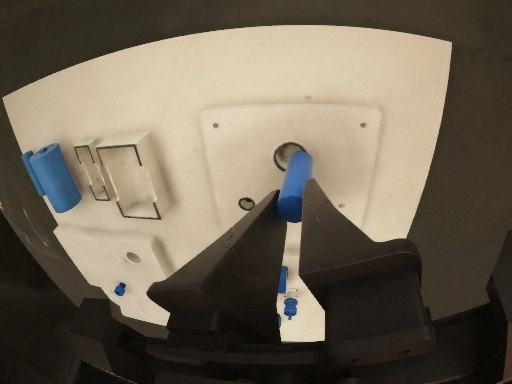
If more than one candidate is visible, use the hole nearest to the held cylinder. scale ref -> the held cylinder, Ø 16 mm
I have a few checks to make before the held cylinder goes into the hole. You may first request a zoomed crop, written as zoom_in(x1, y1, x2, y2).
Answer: zoom_in(250, 120, 370, 240)
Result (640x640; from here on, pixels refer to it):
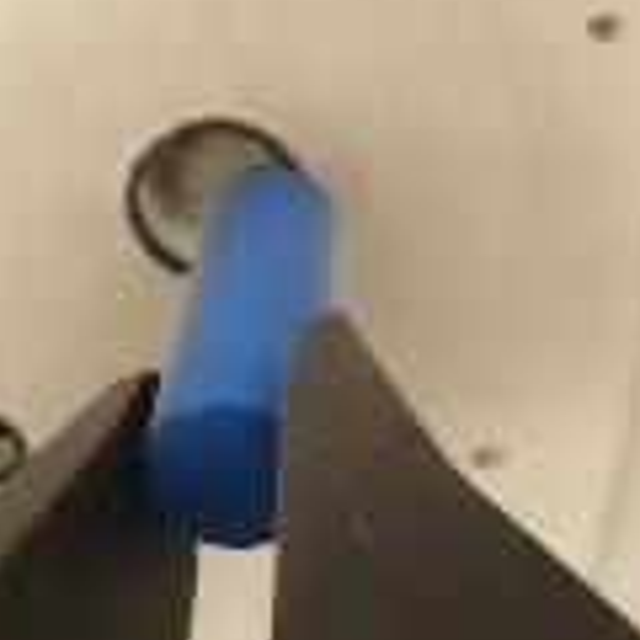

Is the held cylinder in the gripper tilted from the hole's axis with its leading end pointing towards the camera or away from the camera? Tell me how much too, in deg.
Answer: away, 3 deg

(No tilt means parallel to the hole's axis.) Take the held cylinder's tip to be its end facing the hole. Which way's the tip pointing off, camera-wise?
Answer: Away from the camera.

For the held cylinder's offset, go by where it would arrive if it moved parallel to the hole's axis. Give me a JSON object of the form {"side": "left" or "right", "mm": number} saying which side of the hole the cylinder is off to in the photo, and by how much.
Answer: {"side": "right", "mm": 6}

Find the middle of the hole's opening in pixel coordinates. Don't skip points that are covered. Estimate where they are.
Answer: [217, 201]

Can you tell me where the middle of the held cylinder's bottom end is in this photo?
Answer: [271, 226]

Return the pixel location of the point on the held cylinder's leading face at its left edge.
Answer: [202, 223]

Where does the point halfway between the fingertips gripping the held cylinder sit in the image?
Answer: [258, 366]

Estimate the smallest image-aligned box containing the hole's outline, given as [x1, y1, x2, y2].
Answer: [139, 130, 294, 267]

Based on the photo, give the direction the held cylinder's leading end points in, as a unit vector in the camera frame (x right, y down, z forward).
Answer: [0.21, -0.53, 0.82]

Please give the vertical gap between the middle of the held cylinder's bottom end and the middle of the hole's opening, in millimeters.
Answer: 6 mm

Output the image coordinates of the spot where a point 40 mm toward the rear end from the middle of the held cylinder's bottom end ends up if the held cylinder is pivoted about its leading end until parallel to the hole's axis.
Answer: [277, 437]

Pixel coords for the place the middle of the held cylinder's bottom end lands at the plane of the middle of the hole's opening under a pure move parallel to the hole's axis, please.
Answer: [270, 203]
